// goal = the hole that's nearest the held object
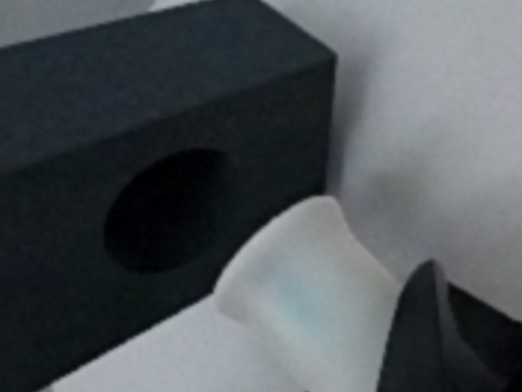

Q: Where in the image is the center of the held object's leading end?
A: (275, 251)
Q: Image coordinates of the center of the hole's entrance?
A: (180, 213)
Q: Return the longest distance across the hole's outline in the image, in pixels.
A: 160 px
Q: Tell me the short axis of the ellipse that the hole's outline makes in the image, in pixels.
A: 102 px
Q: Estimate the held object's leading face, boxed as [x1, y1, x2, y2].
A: [210, 193, 333, 308]
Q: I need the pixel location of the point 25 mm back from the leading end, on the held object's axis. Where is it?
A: (367, 350)
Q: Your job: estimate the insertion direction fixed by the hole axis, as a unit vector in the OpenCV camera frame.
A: [-0.67, -0.58, 0.46]
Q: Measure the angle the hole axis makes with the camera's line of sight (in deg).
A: 49.7°
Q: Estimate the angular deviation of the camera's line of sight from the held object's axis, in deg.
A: 71.8°
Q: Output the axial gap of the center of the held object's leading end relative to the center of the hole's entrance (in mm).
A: 26.6 mm
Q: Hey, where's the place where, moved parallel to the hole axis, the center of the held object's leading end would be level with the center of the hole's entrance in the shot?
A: (201, 173)
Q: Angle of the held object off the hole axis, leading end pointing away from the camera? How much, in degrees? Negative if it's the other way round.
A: -13.2
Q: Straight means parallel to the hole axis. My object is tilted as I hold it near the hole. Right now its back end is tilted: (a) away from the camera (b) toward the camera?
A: a
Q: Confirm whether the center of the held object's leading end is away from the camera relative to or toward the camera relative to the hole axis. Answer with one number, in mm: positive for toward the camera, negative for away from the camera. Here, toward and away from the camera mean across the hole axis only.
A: 5.8
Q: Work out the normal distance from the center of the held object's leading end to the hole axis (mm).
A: 10.5 mm
